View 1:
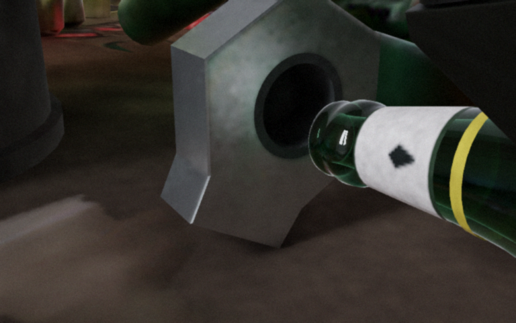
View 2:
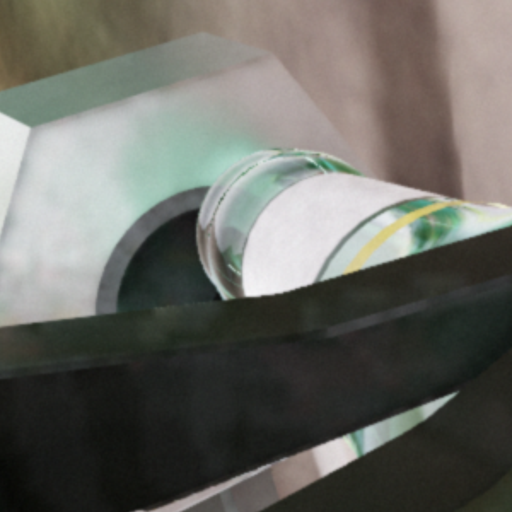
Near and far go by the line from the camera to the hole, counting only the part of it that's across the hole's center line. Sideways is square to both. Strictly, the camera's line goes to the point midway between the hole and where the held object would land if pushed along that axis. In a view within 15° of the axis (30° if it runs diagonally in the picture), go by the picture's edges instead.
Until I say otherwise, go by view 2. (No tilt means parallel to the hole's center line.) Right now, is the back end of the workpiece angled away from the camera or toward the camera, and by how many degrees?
Toward the camera, 8 degrees
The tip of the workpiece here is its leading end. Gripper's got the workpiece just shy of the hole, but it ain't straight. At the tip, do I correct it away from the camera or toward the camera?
Toward
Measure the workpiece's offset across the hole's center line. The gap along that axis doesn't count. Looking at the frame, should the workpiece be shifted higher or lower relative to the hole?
Lower
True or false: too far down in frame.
False
